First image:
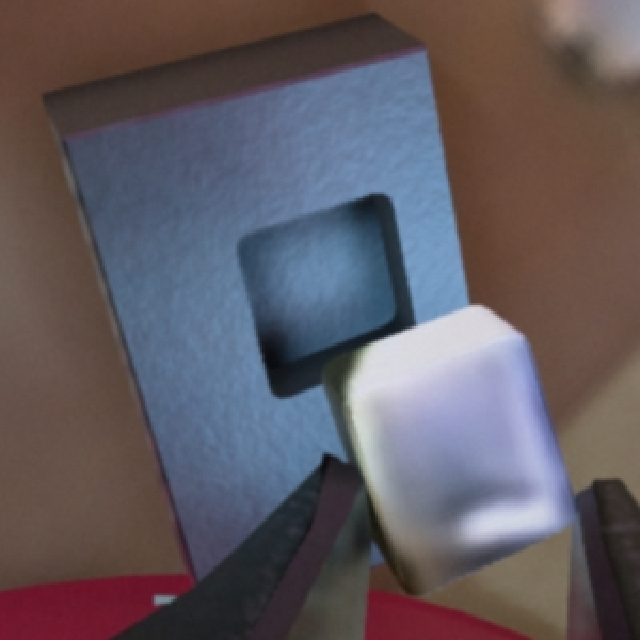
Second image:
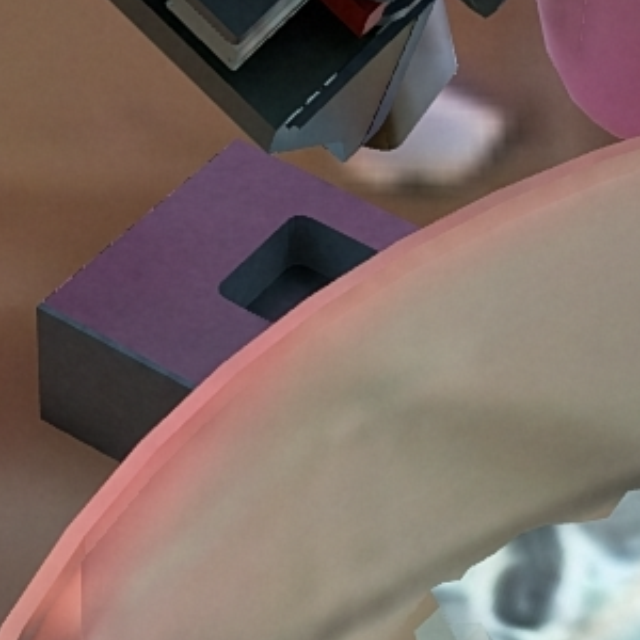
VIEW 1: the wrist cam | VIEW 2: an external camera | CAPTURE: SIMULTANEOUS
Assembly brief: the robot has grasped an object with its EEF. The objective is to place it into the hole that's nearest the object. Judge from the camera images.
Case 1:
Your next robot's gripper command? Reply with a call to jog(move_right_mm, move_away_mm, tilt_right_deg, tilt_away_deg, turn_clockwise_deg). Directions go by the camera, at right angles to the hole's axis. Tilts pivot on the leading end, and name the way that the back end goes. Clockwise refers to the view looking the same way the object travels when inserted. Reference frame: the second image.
jog(-2.9, 0.5, 13, -4, 3)
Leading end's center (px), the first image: [432, 428]
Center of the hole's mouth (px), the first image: [330, 297]
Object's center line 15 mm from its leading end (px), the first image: [467, 465]
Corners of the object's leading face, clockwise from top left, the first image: [313, 360], [487, 299], [544, 491], [377, 554]
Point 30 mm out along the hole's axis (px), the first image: [407, 396]
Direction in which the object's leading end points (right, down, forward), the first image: [-0.26, -0.20, 0.94]
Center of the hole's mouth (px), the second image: [324, 286]
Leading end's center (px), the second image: [357, 93]
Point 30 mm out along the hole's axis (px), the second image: [333, 110]
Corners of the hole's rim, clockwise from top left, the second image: [208, 290], [297, 211], [438, 281], [351, 364]
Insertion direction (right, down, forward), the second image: [-0.06, 0.73, 0.68]
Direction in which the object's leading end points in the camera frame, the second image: [0.16, 0.77, 0.62]
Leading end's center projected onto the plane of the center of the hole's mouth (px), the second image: [346, 289]
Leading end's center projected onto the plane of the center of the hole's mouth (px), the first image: [343, 314]
